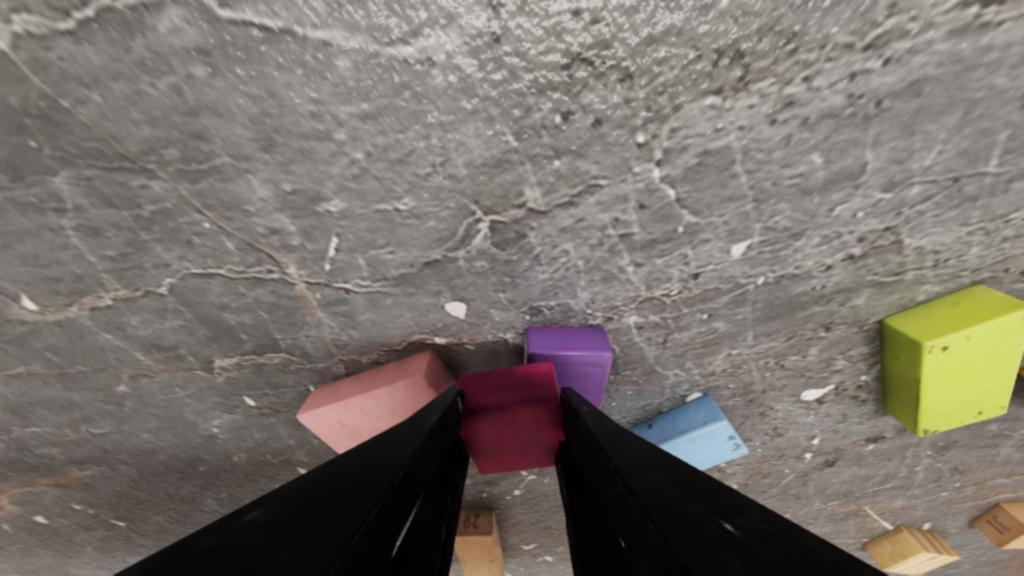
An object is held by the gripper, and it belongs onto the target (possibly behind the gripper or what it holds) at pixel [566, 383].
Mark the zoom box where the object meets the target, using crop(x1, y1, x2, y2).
crop(300, 200, 640, 540)
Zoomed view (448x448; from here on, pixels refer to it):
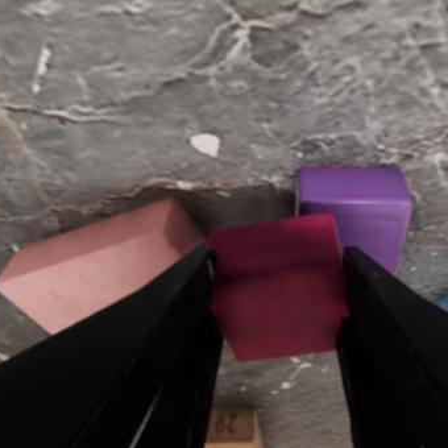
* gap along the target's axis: 10.1 mm
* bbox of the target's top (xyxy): [295, 200, 415, 277]

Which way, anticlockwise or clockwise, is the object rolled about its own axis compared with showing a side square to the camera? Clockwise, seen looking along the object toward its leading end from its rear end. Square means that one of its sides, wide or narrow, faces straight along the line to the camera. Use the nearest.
anticlockwise
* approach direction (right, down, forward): [0.00, -0.51, 0.86]

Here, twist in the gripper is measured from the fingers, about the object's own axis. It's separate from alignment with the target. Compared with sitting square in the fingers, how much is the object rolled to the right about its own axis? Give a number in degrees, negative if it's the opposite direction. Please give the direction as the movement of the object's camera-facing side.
-12
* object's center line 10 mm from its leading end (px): (283, 297)
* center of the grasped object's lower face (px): (283, 263)

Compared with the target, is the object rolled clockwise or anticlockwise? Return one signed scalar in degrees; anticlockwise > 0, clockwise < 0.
13

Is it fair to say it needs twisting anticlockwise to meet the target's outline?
No

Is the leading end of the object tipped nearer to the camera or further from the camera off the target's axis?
further

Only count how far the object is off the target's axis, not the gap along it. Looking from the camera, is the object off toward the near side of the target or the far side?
Near side

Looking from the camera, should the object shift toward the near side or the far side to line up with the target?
Far side
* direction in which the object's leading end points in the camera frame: [0.00, -0.48, 0.88]
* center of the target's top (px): (351, 241)
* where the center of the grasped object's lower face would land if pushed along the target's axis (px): (282, 233)
